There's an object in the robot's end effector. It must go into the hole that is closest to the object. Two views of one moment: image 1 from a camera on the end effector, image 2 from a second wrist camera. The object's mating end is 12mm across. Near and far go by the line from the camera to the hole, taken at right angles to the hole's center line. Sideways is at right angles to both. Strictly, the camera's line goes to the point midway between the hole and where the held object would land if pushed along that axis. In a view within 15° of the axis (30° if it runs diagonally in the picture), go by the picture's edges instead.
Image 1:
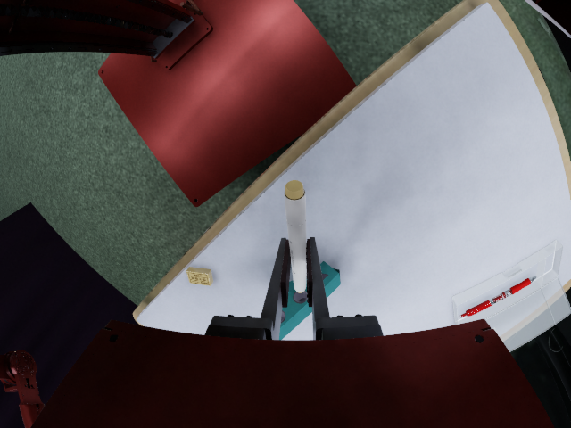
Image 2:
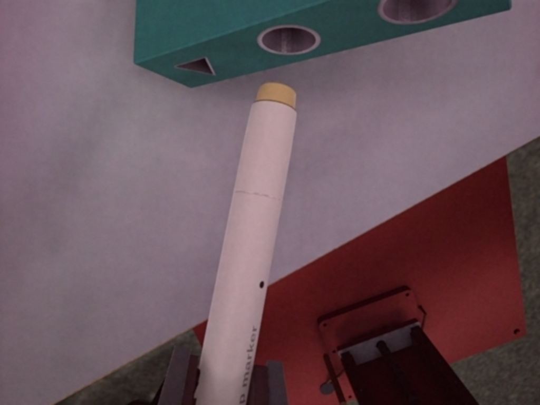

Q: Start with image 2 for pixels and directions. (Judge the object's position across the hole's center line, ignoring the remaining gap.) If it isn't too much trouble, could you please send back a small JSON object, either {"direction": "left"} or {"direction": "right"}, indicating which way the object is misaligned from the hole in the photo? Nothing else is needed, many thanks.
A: {"direction": "left"}
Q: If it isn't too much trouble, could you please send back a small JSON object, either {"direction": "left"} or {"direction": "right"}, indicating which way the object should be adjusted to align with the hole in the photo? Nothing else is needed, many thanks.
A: {"direction": "right"}
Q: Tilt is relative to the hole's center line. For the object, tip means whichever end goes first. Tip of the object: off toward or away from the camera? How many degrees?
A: Away, 4°
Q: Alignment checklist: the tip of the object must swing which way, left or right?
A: left
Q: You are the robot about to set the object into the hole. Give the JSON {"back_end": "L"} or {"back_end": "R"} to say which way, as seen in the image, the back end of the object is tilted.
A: {"back_end": "L"}
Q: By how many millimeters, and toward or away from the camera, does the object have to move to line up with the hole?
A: 3.1 mm toward the camera.
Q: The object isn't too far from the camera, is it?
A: Yes, it is.
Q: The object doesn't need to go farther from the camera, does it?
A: No, it doesn't.
